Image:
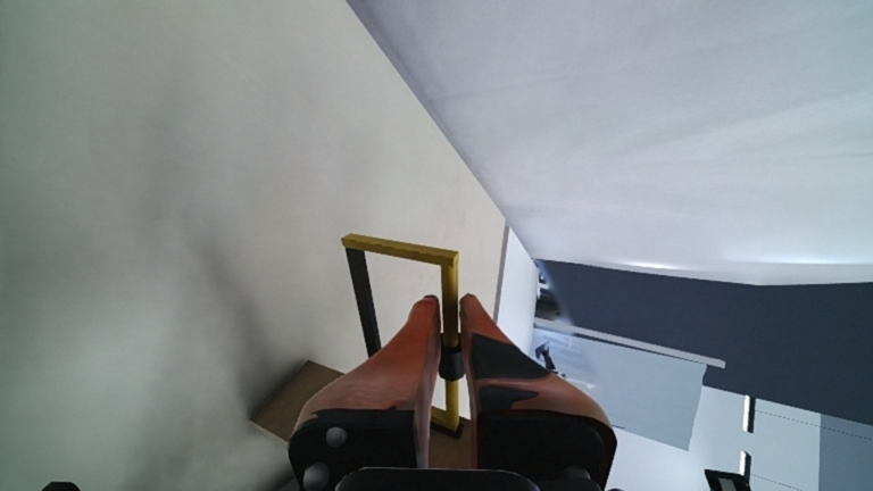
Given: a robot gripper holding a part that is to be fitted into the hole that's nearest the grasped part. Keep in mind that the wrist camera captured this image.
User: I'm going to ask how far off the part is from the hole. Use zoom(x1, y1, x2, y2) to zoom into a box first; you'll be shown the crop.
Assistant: zoom(210, 141, 560, 491)
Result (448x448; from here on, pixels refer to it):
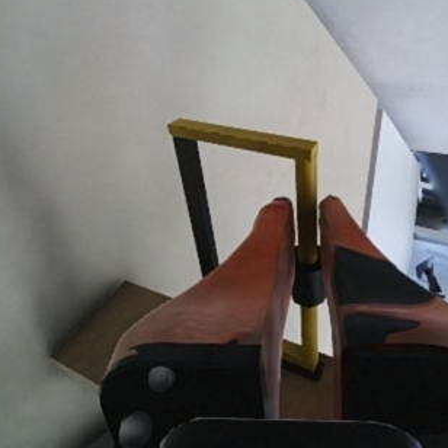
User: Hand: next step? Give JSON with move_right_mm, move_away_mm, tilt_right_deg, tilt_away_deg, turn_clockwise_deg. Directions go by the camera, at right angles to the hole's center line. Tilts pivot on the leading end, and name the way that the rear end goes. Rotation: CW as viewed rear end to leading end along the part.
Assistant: {"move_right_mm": 0.3, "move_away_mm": -2.5, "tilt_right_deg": -5, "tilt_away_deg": 1, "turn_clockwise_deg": 0}
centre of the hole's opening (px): (264, 349)
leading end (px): (261, 341)
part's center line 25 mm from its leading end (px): (257, 306)
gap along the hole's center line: 2 mm
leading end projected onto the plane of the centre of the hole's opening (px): (262, 345)
